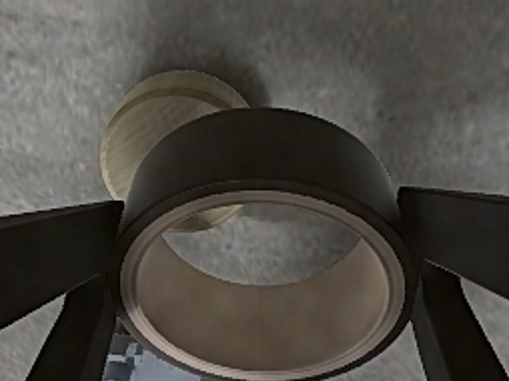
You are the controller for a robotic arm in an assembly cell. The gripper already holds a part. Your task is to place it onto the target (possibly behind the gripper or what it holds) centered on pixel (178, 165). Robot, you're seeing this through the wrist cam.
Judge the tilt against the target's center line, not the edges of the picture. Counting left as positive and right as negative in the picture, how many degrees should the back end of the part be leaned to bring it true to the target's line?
2°
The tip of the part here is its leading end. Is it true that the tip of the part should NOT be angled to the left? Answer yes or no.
yes
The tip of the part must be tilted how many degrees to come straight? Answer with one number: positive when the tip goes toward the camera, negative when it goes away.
-13°
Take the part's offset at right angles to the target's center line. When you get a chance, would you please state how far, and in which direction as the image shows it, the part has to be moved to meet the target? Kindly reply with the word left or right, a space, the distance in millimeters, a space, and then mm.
left 16.8 mm
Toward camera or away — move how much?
2.7 mm toward the camera.
